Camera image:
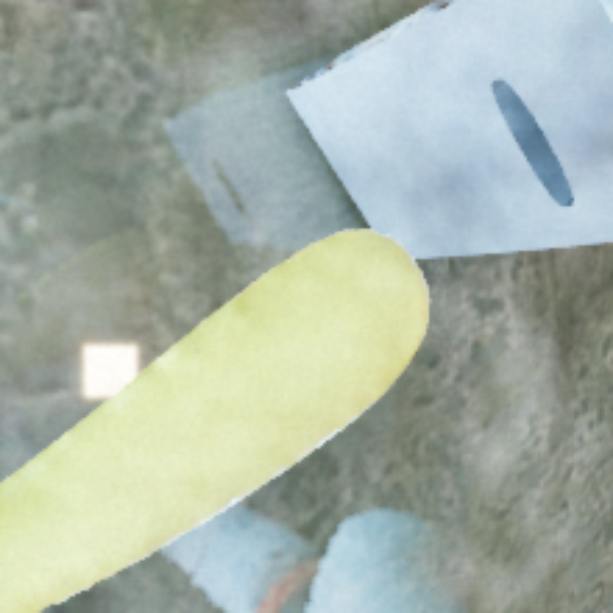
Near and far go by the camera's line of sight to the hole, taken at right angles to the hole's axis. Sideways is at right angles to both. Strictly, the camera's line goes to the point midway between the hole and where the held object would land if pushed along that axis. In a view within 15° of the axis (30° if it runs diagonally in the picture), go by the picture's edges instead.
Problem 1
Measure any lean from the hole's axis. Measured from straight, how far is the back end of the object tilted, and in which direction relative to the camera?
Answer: 3°, toward the camera
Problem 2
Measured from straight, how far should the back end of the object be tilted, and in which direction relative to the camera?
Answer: 3°, away from the camera
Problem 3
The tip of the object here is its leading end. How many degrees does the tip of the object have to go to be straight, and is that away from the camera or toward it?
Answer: 3°, toward the camera
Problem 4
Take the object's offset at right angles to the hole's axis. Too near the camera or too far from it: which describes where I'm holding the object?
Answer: Too far from it.
